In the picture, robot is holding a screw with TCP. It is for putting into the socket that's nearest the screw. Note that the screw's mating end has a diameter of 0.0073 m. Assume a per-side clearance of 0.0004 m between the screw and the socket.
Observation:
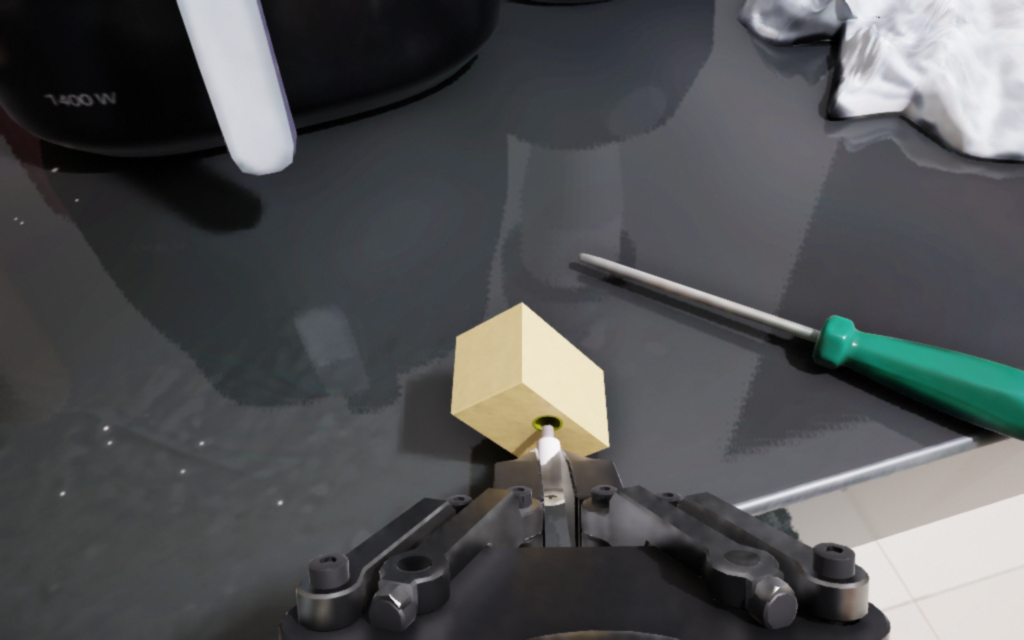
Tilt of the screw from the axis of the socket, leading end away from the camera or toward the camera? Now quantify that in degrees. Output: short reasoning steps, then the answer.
If it were straight, the screw would be seen about 57° from end-on
It's seen about 62° from end-on
Its rear end leans 62 - 57 = 5° away from the camera, so its leading end points toward the camera
So: 5° toward
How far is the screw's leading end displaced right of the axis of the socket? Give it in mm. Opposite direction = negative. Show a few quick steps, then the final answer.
Leading end at (547, 426), socket at (547, 423)
Gap along the axis ≈ 0.6 mm
Pushed straight in, it lands at (547, 424)
Its miss has a component of 0.2 px left
Scale that way ≈ 3.25 px/mm
Offset = 0.2 / 3.25 = 0.1 mm
So: -0.1
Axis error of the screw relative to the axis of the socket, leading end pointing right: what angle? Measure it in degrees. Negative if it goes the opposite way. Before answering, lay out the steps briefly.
Leading end at (547, 426)
20 mm back along its center line: (550, 487)
If it were straight, that would be at (548, 485)
The difference has a component of 1.2 px right
At about 3.43 px/mm, that's 1.2 / 3.43 = 0.3 mm
Its rear end leans asin(0.3 / 20) = 1° that way, so its leading end points left
So: -1
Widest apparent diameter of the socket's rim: 26 px
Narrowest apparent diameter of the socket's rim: 14 px
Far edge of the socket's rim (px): (547, 430)
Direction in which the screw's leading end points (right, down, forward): [-0.01, -0.81, 0.58]
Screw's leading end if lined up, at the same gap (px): (547, 425)
